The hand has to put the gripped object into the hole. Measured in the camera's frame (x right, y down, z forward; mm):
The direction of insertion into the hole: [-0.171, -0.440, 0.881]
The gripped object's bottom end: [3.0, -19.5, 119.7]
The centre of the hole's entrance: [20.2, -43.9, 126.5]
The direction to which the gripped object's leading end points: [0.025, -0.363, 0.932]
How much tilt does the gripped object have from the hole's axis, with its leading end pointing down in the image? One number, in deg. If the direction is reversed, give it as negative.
5.3
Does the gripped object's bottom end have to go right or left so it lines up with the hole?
right
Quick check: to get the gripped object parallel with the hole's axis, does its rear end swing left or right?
right
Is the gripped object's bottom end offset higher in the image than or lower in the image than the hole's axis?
lower
